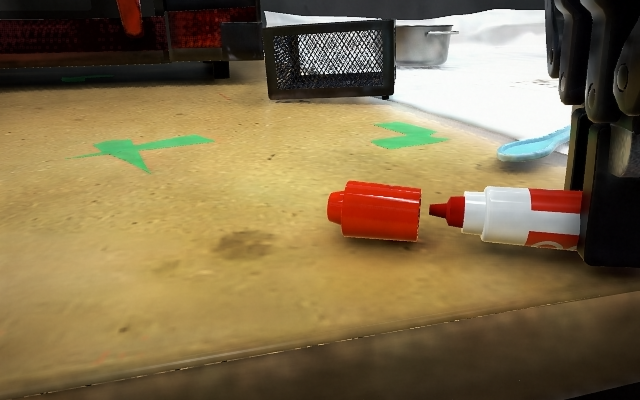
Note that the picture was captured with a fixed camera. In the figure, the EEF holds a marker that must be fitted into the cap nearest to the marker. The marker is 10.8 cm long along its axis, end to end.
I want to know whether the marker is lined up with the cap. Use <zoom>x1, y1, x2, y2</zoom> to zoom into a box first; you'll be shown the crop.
<zoom>390, 90, 570, 270</zoom>
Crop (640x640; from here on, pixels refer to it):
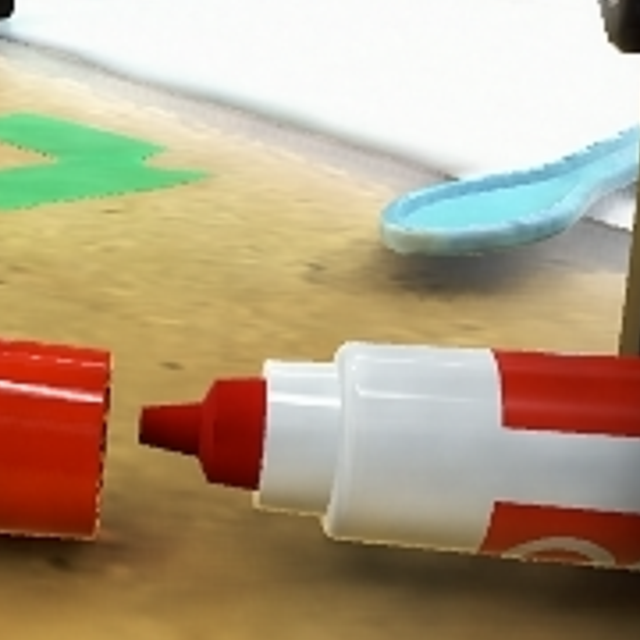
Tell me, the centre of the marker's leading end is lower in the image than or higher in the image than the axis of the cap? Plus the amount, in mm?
Higher, 2.0 mm
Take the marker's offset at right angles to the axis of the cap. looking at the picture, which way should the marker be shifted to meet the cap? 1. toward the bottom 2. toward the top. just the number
1
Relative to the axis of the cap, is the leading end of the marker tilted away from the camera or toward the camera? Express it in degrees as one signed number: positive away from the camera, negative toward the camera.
0
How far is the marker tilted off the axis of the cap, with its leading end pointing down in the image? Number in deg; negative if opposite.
1
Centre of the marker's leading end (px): (139,425)
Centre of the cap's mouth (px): (104,445)
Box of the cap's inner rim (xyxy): [96, 367, 111, 522]
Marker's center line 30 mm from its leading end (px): (514,453)
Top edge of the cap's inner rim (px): (111,366)
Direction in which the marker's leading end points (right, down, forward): [-0.97, -0.07, 0.23]
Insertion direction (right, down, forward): [-0.97, -0.09, 0.23]
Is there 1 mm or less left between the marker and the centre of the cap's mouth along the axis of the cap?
No
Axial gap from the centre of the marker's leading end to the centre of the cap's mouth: 2.8 mm
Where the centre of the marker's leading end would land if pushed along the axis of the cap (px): (106,422)
